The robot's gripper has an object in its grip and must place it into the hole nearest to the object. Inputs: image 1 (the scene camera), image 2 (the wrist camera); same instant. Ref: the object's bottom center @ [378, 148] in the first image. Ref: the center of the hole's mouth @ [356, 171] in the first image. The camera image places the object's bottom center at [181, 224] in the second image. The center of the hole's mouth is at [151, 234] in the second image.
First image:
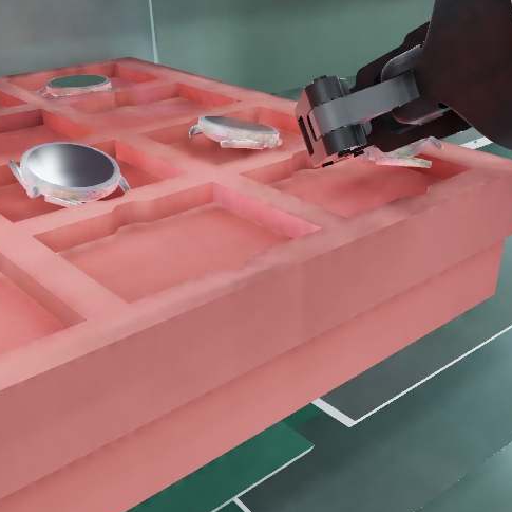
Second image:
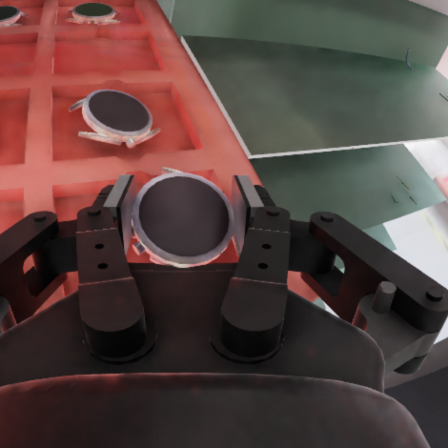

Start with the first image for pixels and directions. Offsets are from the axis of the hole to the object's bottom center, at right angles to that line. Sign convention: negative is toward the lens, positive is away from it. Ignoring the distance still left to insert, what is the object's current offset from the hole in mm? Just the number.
7.7
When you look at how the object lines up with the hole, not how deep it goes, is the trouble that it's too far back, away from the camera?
Yes
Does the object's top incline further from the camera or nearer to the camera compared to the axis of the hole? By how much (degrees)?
Nearer, 6°
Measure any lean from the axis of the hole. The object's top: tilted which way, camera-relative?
Toward the camera.
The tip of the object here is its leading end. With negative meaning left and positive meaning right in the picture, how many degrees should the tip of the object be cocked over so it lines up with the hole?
3°
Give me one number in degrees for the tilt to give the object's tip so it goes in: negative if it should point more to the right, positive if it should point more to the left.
-3°
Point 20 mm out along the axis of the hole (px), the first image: [359, 130]
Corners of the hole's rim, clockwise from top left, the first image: [231, 171], [357, 134], [481, 170], [354, 221]
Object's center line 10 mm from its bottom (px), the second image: [184, 214]
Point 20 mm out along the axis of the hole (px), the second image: [156, 210]
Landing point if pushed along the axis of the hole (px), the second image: [177, 235]
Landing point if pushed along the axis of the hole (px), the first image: [377, 166]
